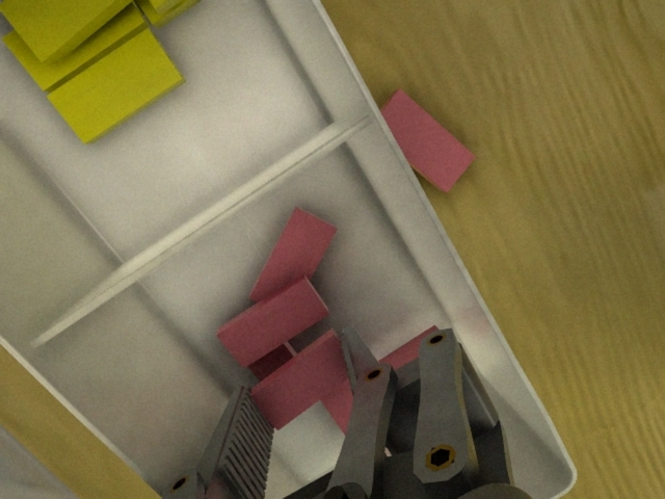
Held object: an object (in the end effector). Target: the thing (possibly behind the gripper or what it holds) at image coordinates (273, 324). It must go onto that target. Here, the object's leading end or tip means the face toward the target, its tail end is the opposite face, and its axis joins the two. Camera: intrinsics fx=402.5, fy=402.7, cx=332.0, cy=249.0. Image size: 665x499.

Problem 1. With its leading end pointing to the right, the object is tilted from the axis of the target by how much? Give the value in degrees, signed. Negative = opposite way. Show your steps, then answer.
Leading end at [304, 375]
10 mm back along its center line: [305, 387]
If it were straight, that would be at [306, 388]
The difference has a component of 0.8 px to the left
At about 2.41 px/mm, that's 0.8 / 2.41 = 0.3 mm
Its tail end leans asin(0.3 / 10) = 2° that way, so its leading end points to the right
=> 2
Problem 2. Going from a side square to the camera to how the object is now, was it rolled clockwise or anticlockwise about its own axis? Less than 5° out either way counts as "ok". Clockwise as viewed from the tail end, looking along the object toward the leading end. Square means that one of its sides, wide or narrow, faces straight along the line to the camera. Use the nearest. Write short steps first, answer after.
Across its leading end, its midline runs from [264, 405] to [345, 344]
Square to the camera, that would run from [252, 379] to [355, 371]
So it's rolled about 35° anticlockwise
=> Anticlockwise
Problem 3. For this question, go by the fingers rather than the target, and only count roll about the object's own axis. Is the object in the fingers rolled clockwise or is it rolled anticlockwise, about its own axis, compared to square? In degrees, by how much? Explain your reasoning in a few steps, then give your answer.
Across its leading end, its midline runs from [264, 405] to [345, 344]
Square in the fingers, that would run from [260, 400] to [349, 350]
So it's rolled about 8° anticlockwise
=> 8° anticlockwise
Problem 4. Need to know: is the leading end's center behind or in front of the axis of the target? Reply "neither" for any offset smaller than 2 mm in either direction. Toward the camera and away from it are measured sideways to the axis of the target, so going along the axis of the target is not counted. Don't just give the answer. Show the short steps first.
Leading end at [304, 375], target at [273, 324]
Gap along the axis ≈ 3.8 mm
Pushed straight on, it lands at [304, 370]
Its miss has a component of 48.2 px away from the viewer
Scale that way ≈ 2.05 px/mm
Offset = 48.2 / 2.05 = 23.5 mm
=> Behind
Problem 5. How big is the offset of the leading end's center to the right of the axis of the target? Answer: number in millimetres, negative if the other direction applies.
12.3
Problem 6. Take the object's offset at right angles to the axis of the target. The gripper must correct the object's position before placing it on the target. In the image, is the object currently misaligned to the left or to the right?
To the right
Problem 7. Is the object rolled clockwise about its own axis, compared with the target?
No
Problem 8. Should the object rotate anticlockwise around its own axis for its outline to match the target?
No
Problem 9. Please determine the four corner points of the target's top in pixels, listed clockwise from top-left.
[214, 335], [305, 277], [330, 314], [243, 369]
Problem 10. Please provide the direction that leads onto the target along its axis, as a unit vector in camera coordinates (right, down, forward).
[-0.13, -0.26, 0.96]
